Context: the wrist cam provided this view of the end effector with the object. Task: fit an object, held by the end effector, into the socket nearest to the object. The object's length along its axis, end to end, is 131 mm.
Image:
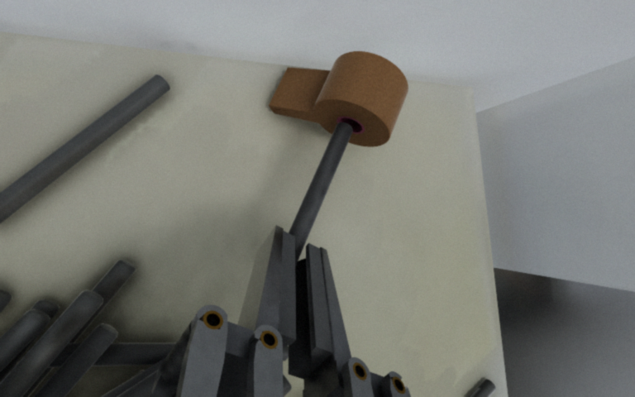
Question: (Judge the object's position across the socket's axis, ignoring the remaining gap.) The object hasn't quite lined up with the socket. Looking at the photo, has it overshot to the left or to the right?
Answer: It has overshot to the left.

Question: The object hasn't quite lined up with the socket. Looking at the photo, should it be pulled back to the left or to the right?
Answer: It should be pulled back to the right.

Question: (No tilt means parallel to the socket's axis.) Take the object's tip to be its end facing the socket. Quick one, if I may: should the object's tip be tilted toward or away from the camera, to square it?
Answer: Toward

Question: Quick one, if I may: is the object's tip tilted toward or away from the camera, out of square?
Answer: Away
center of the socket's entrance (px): [350, 125]
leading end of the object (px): [345, 126]
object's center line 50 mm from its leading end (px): [314, 196]
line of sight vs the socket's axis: 62.8 degrees
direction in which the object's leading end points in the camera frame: [0.38, -0.88, 0.28]
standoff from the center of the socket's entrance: 1.9 mm
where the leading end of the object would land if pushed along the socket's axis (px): [346, 123]
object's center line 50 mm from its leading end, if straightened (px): [314, 197]
